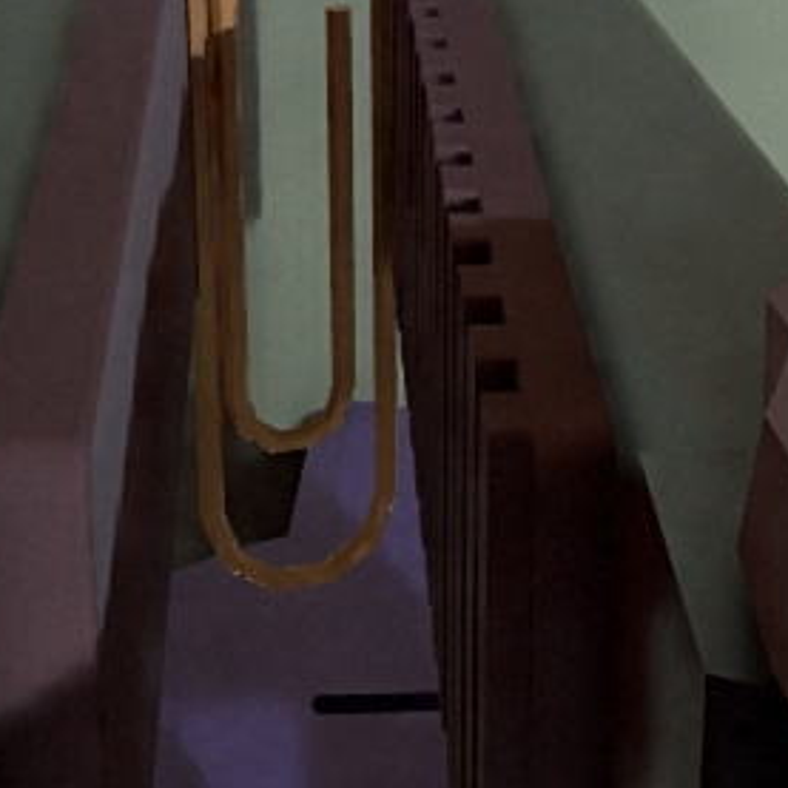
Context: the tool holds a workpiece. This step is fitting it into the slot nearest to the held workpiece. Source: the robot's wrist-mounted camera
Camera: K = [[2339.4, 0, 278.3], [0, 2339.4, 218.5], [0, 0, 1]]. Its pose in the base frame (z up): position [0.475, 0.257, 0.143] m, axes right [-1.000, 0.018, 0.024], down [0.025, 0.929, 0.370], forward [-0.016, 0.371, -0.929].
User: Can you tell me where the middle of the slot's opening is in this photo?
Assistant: (414, 702)
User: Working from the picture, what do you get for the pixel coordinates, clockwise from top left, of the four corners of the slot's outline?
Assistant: (308, 695), (517, 689), (522, 708), (310, 715)
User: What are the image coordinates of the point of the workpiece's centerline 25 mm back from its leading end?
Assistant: (291, 125)
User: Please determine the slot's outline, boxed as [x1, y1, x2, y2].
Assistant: [308, 689, 522, 715]
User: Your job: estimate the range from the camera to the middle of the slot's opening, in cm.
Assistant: 12.7 cm
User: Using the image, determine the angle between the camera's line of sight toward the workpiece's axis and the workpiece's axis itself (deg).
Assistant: 60 degrees
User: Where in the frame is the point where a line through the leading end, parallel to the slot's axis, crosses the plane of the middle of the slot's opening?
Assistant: (304, 719)
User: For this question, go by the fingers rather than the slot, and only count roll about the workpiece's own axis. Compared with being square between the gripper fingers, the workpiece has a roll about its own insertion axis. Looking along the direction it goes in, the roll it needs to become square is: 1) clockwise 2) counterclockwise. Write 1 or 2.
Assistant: 1
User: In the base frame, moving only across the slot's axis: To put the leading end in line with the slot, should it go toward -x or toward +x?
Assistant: -x
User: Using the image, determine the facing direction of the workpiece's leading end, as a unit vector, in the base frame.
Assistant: [-0.01, 1.00, 0.02]
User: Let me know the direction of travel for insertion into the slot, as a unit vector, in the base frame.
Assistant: [0.00, 1.00, 0.00]
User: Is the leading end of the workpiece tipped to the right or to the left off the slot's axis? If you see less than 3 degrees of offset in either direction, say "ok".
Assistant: ok
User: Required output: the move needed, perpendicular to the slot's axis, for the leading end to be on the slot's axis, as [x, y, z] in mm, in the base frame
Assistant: [-5.9, 0.0, -1.3]
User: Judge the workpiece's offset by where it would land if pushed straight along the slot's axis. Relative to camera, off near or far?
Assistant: Near
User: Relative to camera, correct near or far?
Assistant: Far
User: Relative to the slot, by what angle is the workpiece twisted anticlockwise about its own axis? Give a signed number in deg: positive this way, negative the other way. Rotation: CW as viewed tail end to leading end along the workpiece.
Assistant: +14
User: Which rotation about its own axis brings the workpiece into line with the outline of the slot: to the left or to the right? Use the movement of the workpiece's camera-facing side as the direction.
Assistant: Left
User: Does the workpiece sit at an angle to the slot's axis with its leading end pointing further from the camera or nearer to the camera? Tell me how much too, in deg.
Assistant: Nearer, 1 degree
